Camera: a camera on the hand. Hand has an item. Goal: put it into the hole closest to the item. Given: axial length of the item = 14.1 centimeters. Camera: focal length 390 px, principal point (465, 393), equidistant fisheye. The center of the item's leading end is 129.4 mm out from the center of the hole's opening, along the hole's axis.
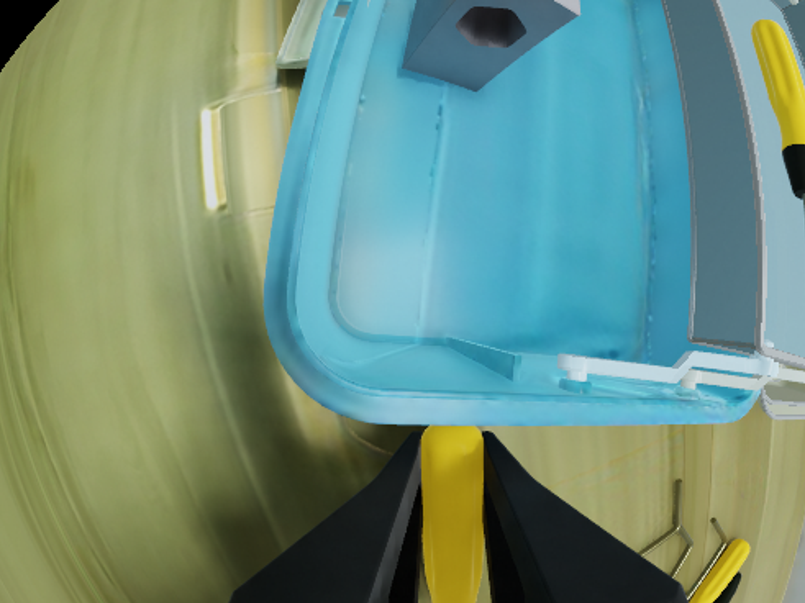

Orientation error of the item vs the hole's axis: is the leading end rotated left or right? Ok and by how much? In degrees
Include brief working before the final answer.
Leading end at (452, 421)
50 mm back along its center line: (453, 574)
If it were straight, that would be at (441, 575)
The difference has a component of 12.2 px right
At about 3.2 px/mm, that's 12.2 / 3.2 = 3.8 mm
Its back end leans asin(3.8 / 50) = 4° that way, so its leading end points left
Answer: Left, 4°
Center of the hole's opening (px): (491, 28)
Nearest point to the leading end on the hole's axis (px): (459, 421)
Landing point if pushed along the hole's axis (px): (485, 26)
